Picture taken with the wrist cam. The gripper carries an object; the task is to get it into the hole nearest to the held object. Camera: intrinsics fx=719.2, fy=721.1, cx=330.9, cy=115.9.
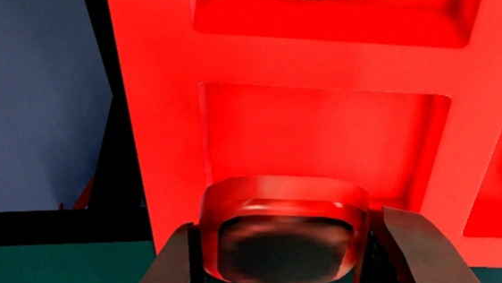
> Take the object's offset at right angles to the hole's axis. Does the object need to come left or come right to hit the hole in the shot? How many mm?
Right, 7.9 mm

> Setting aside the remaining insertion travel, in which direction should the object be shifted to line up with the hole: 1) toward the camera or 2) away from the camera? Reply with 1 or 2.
2

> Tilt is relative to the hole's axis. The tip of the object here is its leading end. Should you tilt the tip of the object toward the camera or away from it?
away

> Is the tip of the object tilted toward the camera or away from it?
toward

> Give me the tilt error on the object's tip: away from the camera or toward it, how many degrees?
Toward the camera, 9°
